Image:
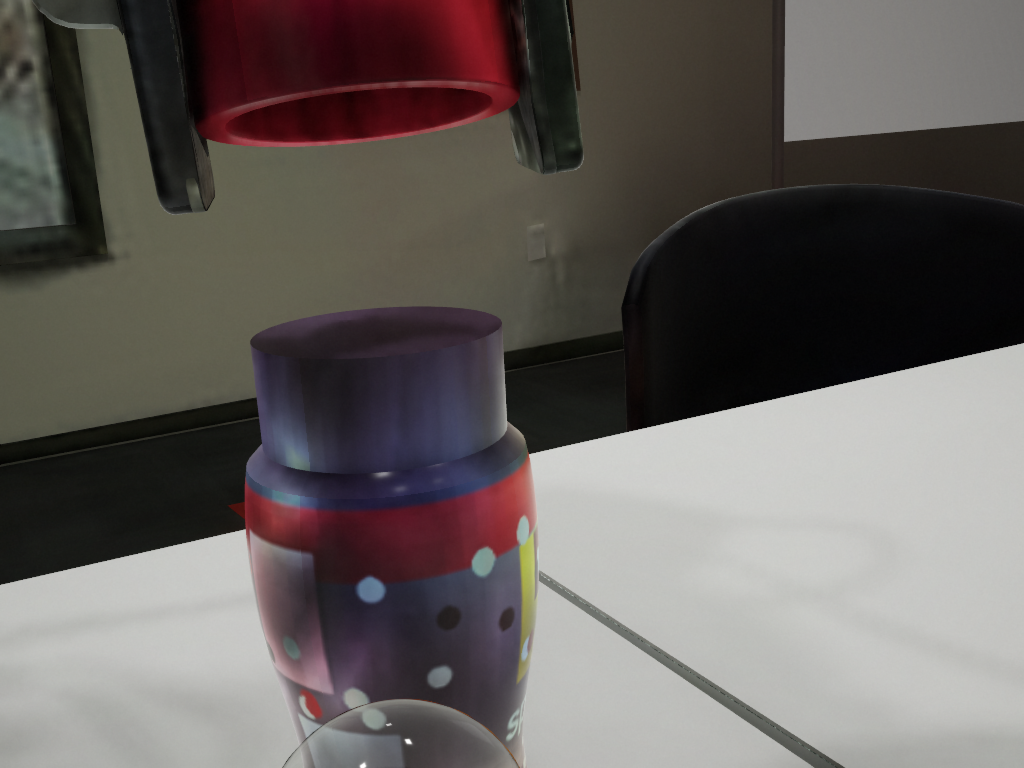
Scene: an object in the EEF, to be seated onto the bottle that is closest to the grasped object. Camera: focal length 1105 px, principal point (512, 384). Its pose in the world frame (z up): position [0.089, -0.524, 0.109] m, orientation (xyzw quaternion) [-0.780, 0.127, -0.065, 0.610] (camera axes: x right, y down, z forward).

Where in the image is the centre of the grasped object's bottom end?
(361, 117)

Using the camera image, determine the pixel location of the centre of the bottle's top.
(378, 329)

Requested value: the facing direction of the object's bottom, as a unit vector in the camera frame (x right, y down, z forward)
[0.13, 0.99, 0.08]

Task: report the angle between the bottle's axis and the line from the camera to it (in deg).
79

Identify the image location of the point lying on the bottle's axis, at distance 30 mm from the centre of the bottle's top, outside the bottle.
(362, 147)

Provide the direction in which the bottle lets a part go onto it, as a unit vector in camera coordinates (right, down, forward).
[0.05, 0.97, 0.25]

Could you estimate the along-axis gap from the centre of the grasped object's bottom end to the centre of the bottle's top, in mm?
34.6

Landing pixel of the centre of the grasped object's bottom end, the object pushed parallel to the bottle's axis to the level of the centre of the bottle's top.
(379, 330)

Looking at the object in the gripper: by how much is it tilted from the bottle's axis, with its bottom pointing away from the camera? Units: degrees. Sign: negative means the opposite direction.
-10

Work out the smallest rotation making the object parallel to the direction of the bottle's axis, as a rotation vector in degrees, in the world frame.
[11, 1, 0]

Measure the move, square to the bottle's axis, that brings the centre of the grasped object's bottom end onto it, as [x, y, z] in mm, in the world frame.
[-0.1, 0.3, 0.0]

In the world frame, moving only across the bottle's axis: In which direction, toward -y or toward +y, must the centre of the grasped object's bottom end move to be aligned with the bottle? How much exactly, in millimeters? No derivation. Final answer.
0.3 mm +y

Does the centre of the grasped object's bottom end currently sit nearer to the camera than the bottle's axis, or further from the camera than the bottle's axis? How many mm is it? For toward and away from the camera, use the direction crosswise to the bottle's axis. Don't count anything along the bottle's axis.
0.3 mm nearer

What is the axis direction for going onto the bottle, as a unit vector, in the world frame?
[0.00, 0.00, -1.00]
